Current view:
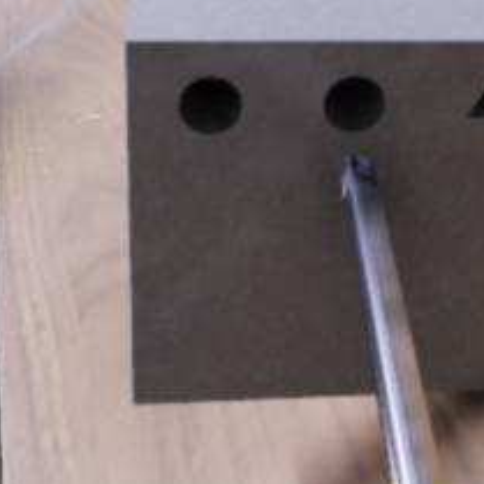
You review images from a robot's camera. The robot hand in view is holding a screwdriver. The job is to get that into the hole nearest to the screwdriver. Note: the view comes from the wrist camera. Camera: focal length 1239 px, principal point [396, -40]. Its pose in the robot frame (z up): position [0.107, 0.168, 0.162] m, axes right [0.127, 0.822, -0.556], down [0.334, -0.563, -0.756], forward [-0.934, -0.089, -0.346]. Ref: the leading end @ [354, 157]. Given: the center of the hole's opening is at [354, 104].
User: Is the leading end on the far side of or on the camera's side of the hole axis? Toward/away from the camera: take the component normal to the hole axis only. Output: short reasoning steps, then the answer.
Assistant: Leading end at [354, 157], hole at [354, 104]
Gap along the axis ≈ 5.0 mm
Pushed straight in, it lands at [351, 144]
Its miss has a component of 38.5 px away from the camera
Scale that way ≈ 5.03 px/mm
Offset = 38.5 / 5.03 = 7.7 mm
=> Far side

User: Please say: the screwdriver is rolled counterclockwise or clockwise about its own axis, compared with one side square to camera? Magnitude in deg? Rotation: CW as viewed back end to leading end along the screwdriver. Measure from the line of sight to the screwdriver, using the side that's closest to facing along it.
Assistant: Clockwise, 23°

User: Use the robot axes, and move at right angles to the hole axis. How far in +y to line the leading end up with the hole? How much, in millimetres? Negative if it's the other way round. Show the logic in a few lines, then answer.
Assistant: Move right ≈ 1.9 mm, along [0.00, 0.91, -0.41]
Move away from the camera ≈ -7.7 mm, along [0.00, -0.41, -0.91]
y: 1.9 × 0.91 + -7.7 × -0.41 = 4.9 mm
=> 4.9

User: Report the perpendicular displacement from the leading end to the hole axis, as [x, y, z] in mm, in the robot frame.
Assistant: [0.0, 4.8, 6.2]

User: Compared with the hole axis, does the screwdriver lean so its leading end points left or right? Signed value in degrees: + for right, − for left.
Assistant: 0

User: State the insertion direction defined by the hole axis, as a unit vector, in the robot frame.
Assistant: [-1.00, 0.00, 0.00]

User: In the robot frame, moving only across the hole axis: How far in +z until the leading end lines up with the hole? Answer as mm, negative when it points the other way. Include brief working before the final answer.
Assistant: Move right ≈ 1.9 mm, along [0.00, 0.91, -0.41]
Move away from the camera ≈ -7.7 mm, along [0.00, -0.41, -0.91]
z: 1.9 × -0.41 + -7.7 × -0.91 = 6.2 mm
=> 6.2

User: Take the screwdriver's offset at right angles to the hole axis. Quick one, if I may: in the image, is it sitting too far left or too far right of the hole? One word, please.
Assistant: left

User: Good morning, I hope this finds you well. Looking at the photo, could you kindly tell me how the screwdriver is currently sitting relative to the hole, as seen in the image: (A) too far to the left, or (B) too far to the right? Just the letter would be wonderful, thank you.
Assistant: A

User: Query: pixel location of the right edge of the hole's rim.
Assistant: [384, 98]

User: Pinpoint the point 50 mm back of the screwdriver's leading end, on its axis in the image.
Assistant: [386, 331]

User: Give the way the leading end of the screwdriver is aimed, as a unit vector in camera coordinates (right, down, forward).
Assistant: [-0.12, -0.33, 0.94]

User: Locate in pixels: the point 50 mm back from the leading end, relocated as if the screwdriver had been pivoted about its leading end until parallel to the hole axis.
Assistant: [389, 333]
